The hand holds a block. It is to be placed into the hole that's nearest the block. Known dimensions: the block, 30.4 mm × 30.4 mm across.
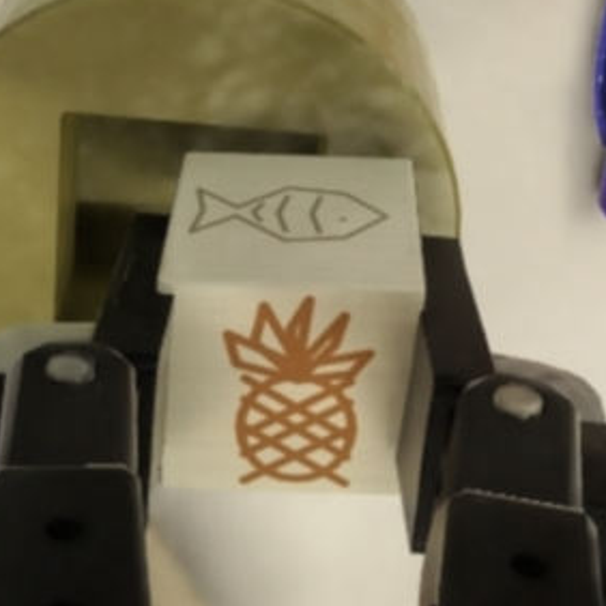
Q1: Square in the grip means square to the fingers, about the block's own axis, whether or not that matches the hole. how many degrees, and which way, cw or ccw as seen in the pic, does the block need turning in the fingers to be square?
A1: 5° cw

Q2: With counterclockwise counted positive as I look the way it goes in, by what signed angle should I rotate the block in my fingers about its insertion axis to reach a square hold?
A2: -5°

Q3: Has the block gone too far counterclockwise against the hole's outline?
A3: Yes

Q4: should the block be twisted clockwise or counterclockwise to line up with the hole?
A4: clockwise

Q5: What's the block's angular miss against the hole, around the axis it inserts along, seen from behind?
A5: 4 degrees counterclockwise

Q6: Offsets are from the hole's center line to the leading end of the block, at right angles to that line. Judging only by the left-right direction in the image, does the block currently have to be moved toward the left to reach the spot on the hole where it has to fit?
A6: Yes
